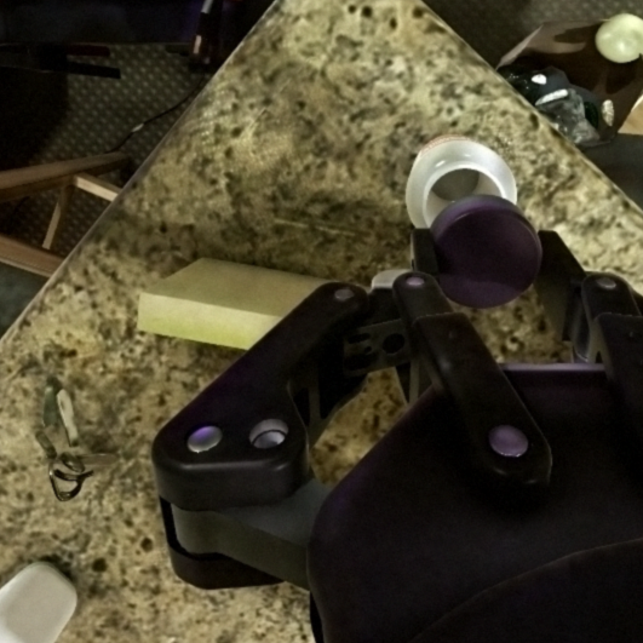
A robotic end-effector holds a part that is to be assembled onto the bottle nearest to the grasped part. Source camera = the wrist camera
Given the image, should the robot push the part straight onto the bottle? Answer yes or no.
No. Swing the part's back end 5 degrees left and 10 degrees up in the image, pivoting on its leading end. Shift the part 4.3 mm left and 10.5 mm up in the image. Then push it straight on.
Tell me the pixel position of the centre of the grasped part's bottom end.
(479,244)
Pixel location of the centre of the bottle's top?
(464,206)
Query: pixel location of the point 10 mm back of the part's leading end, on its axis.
(484,256)
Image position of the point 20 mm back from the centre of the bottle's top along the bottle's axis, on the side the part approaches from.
(468,217)
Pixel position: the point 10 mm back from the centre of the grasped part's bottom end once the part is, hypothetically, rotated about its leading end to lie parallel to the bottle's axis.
(482,251)
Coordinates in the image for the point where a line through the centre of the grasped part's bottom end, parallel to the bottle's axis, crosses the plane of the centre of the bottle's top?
(474,232)
